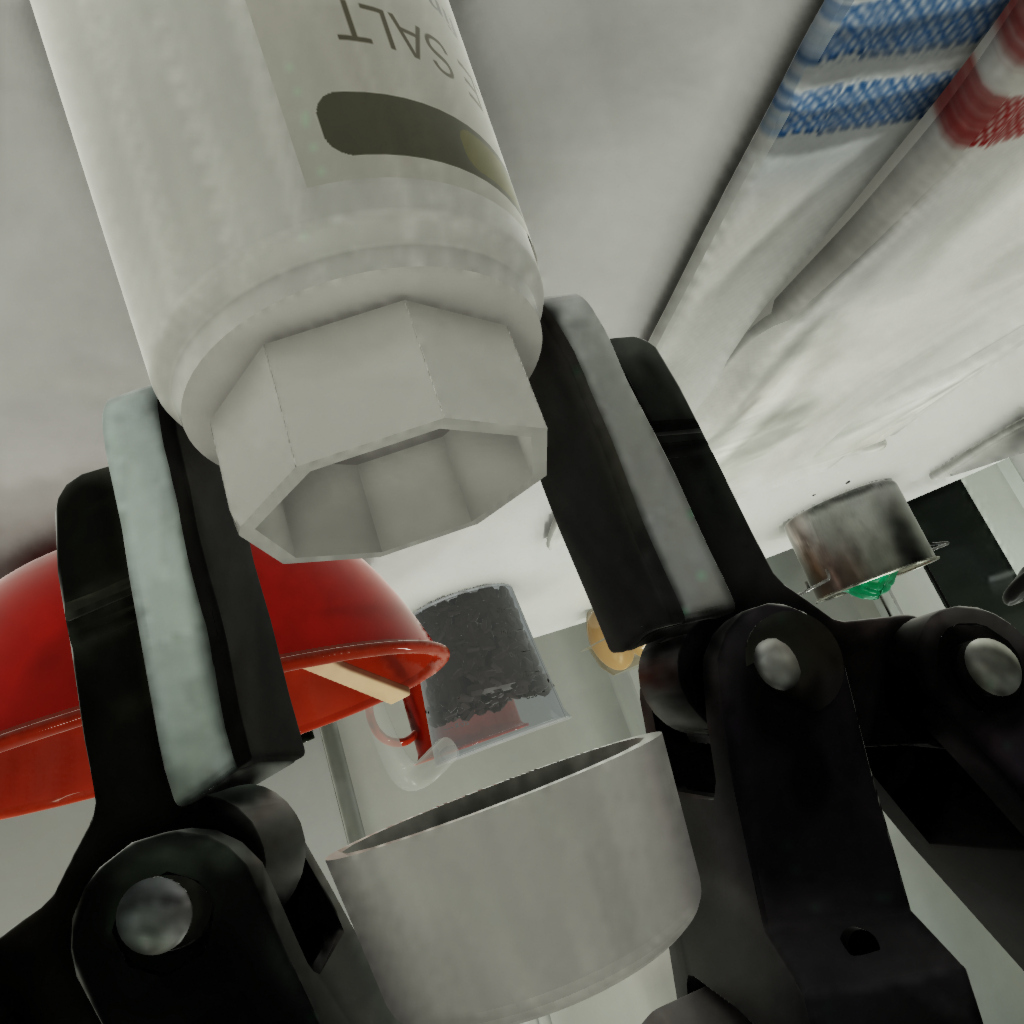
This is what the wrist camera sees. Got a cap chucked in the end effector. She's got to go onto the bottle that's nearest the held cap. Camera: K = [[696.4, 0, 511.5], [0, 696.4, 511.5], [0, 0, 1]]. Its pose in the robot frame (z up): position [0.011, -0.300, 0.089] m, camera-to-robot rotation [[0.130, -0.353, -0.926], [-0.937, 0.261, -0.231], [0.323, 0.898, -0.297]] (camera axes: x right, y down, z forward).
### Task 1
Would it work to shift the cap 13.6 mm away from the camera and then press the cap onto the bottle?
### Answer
Not yet. That move goes the wrong way. Move the cap 13.6 mm towards the camera. Then push it straight on.

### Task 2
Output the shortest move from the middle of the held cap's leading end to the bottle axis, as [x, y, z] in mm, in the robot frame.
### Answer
[13.5, 1.4, 0.0]

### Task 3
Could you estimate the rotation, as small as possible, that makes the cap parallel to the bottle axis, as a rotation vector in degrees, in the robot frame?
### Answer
[0, 0, 0]

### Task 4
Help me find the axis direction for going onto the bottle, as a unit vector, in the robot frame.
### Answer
[0.00, 0.00, -1.00]

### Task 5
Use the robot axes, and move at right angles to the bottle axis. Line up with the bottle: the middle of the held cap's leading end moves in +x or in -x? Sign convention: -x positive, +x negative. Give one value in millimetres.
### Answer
-13.5

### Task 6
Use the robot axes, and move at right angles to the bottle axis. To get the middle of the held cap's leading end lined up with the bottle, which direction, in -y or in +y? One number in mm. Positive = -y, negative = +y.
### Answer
-1.4

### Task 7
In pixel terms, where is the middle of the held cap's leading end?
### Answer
(497, 791)

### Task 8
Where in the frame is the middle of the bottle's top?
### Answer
(406, 501)

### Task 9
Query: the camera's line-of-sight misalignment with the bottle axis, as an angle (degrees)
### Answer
69.2

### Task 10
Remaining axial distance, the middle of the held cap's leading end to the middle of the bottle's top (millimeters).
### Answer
25.7 mm

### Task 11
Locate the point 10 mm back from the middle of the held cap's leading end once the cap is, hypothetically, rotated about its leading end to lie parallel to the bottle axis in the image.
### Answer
(532, 903)

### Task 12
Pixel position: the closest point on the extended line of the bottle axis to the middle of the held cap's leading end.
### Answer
(500, 801)

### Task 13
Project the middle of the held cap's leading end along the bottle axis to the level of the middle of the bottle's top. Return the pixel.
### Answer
(420, 544)
